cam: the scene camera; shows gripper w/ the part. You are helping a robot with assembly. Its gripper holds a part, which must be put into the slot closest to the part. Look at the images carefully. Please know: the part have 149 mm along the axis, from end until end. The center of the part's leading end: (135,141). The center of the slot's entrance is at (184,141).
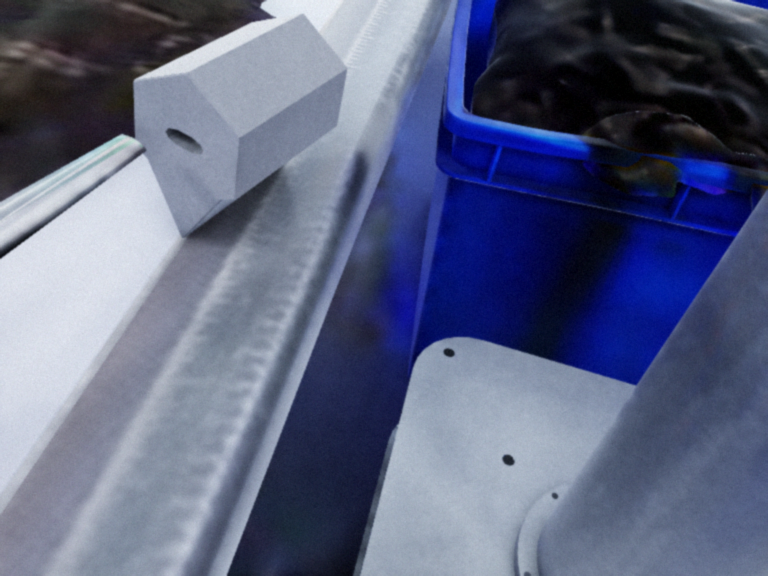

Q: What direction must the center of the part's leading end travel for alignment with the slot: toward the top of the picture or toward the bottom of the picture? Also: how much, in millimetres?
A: 5.3 mm down

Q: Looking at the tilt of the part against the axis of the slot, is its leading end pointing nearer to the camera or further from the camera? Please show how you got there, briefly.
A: If it were straight, the part would be seen about 54° from end-on
It's seen about 55° from end-on
Its back end leans 55 - 54 = 1° further from the camera, so its leading end points nearer to the camera
=> nearer

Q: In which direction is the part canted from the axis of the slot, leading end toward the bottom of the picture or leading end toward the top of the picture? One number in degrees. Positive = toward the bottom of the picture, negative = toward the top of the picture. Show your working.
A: Leading end at (135,141)
30 mm back along its center line: (28,209)
If it were straight, that would be at (26,203)
The difference has a component of 7.1 px toward the bottom of the picture
At about 5.38 px/mm, that's 7.1 / 5.38 = 1.3 mm
Its back end leans asin(1.3 / 30) = 2° that way, so its leading end points toward the top of the picture
=> -2

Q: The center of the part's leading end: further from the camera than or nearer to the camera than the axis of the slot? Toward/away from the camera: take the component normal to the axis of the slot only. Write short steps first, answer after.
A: Leading end at (135,141), slot at (184,141)
Gap along the axis ≈ 7.3 mm
Pushed straight in, it lands at (158,128)
Its miss has a component of 15.2 px further from the camera
Scale that way ≈ 2.77 px/mm
Offset = 15.2 / 2.77 = 5.5 mm
=> further
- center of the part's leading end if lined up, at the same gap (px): (162,154)
